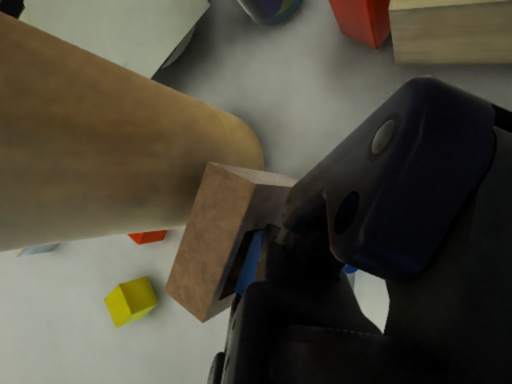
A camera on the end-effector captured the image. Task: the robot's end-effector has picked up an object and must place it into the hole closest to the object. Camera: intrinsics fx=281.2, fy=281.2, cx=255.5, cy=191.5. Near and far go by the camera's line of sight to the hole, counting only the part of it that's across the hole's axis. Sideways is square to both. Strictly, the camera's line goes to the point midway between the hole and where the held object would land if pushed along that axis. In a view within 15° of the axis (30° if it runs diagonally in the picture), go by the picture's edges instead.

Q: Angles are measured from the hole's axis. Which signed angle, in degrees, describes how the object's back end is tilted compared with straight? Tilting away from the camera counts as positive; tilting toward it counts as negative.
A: -3°
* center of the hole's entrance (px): (243, 263)
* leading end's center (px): (252, 258)
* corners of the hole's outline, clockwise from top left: (244, 231), (266, 227), (241, 289), (218, 302)
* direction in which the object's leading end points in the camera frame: [-0.77, -0.40, 0.50]
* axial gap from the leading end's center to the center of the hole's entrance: 2.3 mm
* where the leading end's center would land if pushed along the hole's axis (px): (249, 255)
